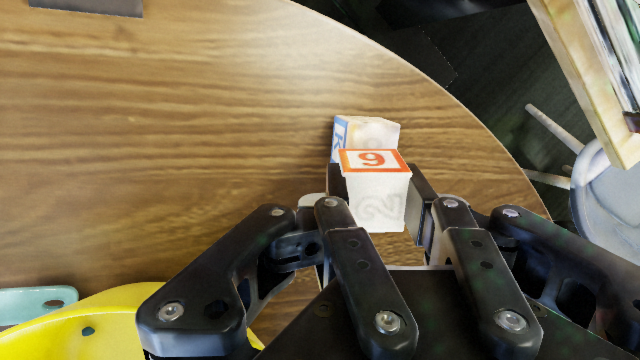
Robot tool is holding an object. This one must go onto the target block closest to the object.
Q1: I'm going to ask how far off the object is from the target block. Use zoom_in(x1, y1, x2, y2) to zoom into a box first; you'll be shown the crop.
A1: zoom_in(270, 70, 450, 250)
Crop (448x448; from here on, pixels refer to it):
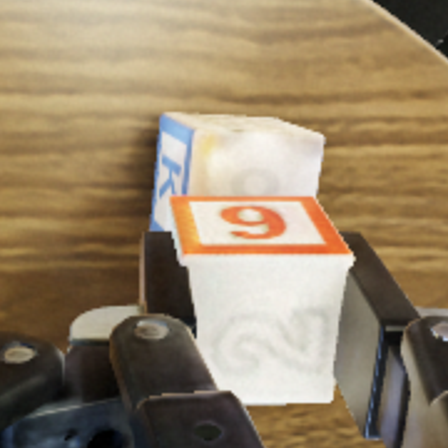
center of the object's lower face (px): (234, 263)
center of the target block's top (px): (252, 200)
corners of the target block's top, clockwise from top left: (192, 128), (327, 134), (308, 267), (179, 265)
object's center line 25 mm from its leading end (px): (254, 321)
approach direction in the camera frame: [-0.19, -0.31, 0.93]
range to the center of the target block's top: 18.8 cm
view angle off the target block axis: 23°
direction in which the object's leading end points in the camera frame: [-0.03, -0.43, 0.90]
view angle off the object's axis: 26°
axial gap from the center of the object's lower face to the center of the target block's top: 6.5 mm
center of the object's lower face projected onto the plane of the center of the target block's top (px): (225, 254)
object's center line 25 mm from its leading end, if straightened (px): (277, 305)
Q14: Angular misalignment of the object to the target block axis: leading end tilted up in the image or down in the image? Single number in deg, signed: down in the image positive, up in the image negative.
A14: -7
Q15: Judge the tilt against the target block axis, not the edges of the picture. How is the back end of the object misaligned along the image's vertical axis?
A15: Tilted down
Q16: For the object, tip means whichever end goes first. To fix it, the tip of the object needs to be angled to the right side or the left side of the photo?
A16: It needs to be angled to the left side.
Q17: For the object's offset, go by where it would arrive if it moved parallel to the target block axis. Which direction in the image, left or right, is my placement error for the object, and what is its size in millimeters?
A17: Left, 5.5 mm
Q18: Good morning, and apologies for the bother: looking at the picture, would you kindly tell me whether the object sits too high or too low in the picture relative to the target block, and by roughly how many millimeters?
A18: Too low, by 11.3 mm
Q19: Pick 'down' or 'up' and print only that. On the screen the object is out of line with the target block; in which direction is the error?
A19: down
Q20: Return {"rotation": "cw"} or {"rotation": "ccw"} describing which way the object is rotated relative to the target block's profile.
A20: {"rotation": "ccw"}
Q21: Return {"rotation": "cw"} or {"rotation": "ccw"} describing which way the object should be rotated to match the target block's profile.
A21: {"rotation": "cw"}
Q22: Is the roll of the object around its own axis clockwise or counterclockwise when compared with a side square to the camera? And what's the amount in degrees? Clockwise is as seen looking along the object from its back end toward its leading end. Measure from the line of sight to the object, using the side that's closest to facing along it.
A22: clockwise, 22°
